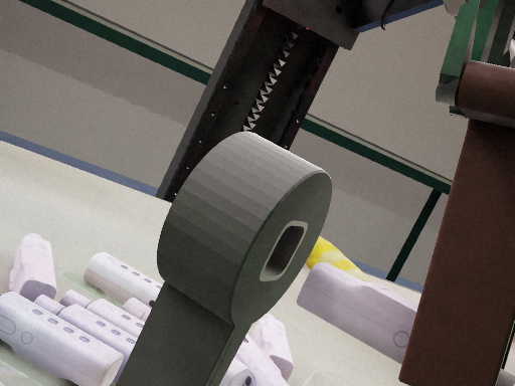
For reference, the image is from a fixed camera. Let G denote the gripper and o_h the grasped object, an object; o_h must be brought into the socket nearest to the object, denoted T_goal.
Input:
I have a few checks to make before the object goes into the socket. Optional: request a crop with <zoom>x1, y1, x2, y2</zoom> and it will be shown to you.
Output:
<zoom>210, 116, 480, 386</zoom>
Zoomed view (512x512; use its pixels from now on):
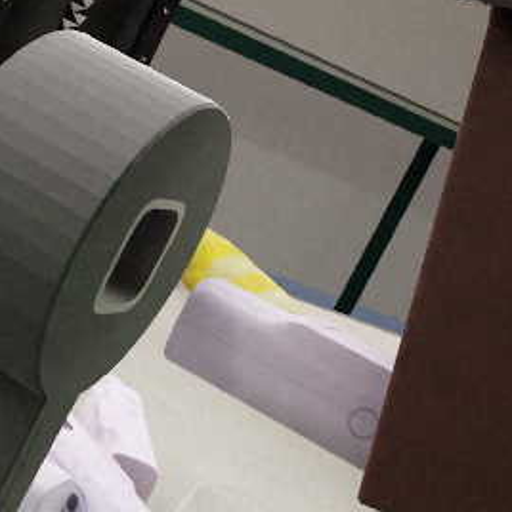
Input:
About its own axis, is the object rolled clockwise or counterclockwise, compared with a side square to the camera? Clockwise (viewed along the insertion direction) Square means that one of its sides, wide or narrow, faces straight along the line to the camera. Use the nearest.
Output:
counterclockwise
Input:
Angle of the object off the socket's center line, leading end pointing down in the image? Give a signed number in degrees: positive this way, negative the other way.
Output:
2
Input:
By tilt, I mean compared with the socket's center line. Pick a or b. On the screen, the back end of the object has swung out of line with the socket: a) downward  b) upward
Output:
b
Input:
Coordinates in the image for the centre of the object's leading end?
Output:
[190, 315]
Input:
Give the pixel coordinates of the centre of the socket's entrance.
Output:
[141, 256]
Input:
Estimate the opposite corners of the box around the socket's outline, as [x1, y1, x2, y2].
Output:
[102, 208, 177, 304]
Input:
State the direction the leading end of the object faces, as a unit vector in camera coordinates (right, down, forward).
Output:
[-0.82, -0.43, 0.37]
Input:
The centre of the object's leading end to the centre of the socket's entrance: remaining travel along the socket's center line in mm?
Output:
10.5 mm
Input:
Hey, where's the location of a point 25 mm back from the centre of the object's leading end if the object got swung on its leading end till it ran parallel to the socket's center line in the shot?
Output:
[343, 407]
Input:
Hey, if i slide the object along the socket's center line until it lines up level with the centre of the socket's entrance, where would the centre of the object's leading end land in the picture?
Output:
[129, 278]
